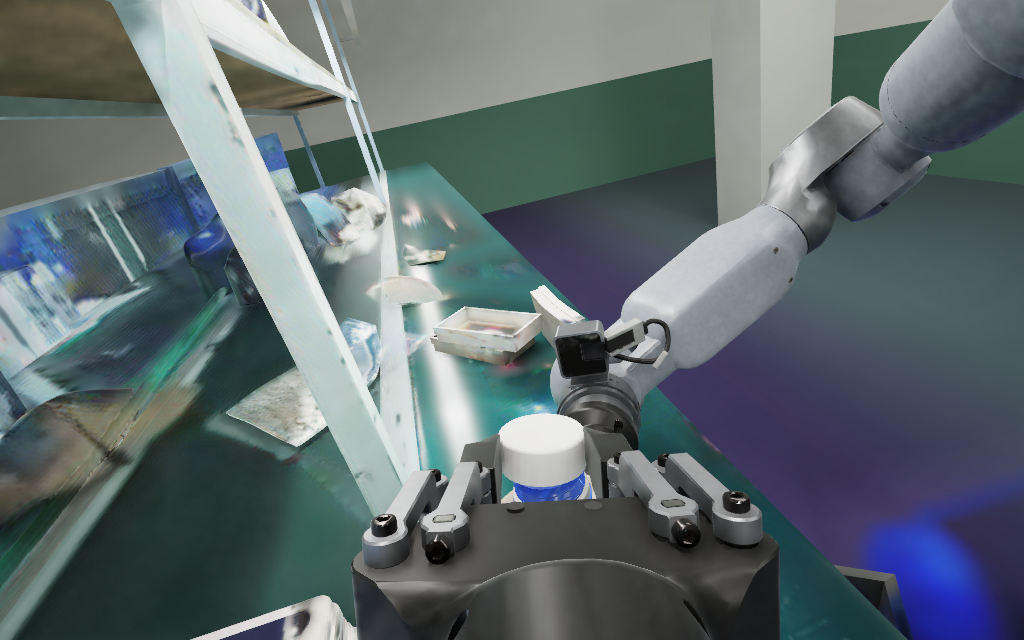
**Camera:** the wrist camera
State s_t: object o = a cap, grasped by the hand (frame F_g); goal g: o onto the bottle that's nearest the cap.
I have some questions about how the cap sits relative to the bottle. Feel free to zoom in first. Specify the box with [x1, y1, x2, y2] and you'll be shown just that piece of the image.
[480, 390, 630, 540]
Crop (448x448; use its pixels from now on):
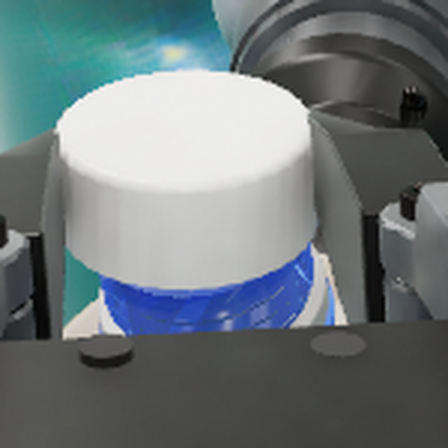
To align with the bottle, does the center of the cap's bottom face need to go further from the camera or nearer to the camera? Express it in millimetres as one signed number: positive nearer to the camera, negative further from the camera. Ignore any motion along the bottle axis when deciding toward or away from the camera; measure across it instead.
-6.0
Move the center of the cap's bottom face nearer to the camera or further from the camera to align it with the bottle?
further
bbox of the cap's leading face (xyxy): [60, 158, 318, 291]
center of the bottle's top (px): (197, 225)
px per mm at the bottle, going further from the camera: 4.5
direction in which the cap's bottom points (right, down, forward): [0.07, 0.97, 0.24]
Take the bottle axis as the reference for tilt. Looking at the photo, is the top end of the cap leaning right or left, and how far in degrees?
Right, 7.9°
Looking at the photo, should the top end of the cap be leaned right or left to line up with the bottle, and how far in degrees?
Left, 7.9°
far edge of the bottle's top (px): (184, 162)
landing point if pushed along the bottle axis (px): (195, 253)
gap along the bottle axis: 6.2 mm
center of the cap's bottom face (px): (188, 219)
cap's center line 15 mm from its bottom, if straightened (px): (170, 134)
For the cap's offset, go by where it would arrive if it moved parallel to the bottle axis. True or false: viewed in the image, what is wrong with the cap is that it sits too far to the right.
False
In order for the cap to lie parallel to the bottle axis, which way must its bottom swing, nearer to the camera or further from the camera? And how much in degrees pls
further, 9.2 deg
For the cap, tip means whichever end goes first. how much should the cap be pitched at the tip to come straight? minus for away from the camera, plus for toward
-9.2°
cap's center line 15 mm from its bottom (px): (183, 123)
